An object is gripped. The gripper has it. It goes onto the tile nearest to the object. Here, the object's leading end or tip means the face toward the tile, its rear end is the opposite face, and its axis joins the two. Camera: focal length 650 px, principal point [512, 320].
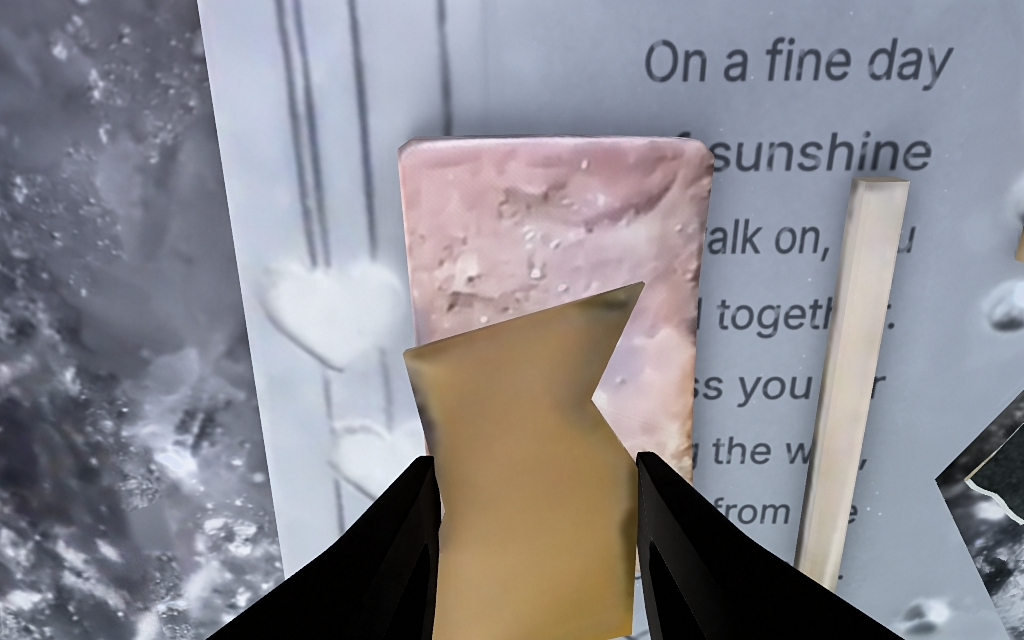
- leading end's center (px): [516, 480]
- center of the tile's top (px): [561, 384]
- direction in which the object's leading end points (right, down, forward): [0.02, -0.19, 0.98]
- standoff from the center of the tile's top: 39 mm
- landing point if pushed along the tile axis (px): [517, 383]
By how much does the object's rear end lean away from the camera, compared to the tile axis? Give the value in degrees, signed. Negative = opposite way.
-9
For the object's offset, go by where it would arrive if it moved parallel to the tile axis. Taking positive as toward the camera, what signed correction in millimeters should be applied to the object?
-1 mm
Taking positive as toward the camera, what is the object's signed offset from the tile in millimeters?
+1 mm
